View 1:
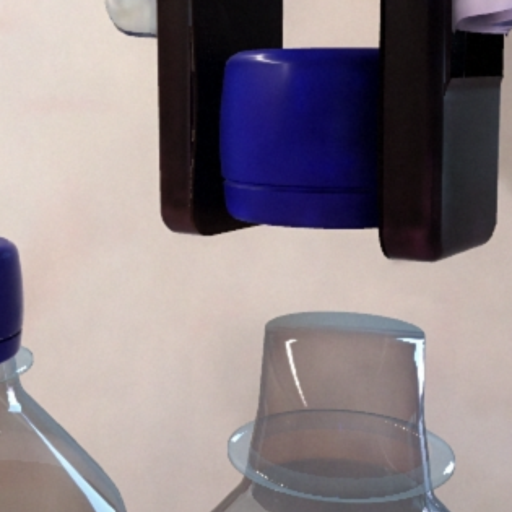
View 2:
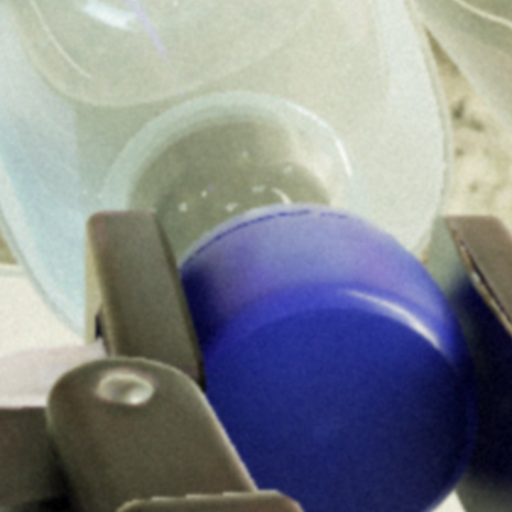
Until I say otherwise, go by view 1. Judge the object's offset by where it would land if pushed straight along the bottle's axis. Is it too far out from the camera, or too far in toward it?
Too far in toward the camera, 2.1 mm.
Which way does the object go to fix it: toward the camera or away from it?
Away from the camera, 2.1 mm.
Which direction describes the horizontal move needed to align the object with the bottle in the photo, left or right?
Right
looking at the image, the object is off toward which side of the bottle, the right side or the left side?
the left side
